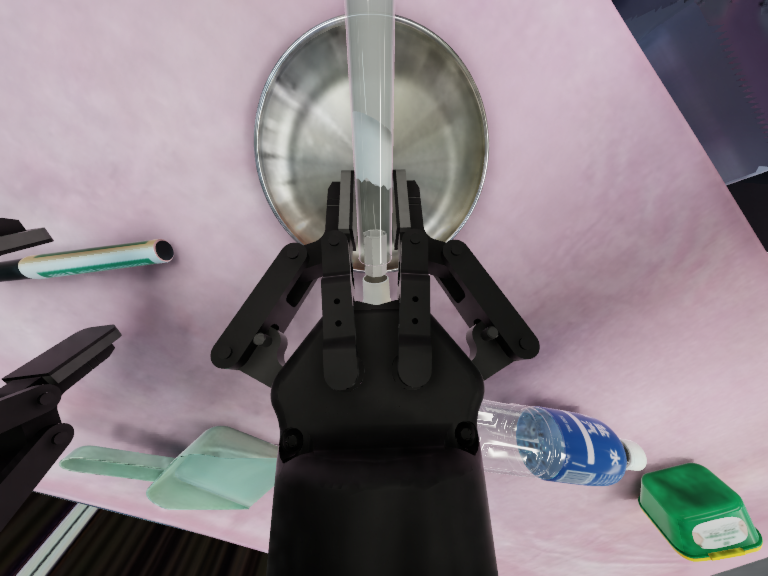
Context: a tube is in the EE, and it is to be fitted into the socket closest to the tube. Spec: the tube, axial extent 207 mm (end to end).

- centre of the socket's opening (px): [375, 278]
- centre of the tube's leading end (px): [375, 271]
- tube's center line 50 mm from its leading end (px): [373, 192]
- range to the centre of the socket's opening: 18.2 cm
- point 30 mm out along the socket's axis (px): [373, 235]
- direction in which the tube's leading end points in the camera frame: [0.00, 0.84, 0.54]
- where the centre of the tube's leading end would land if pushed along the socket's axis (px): [376, 282]
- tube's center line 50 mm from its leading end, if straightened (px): [371, 190]
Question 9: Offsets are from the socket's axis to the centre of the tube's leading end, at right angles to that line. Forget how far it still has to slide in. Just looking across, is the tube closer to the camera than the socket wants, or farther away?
closer
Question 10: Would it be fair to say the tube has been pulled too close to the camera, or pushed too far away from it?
pulled
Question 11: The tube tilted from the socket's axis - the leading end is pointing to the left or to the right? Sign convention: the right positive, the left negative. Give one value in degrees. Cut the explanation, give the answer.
-1.6
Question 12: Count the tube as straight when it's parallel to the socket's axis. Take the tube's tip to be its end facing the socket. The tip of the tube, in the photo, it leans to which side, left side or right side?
left
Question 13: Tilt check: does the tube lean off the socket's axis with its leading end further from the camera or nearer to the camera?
further
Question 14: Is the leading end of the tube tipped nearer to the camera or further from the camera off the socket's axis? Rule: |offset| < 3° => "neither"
further
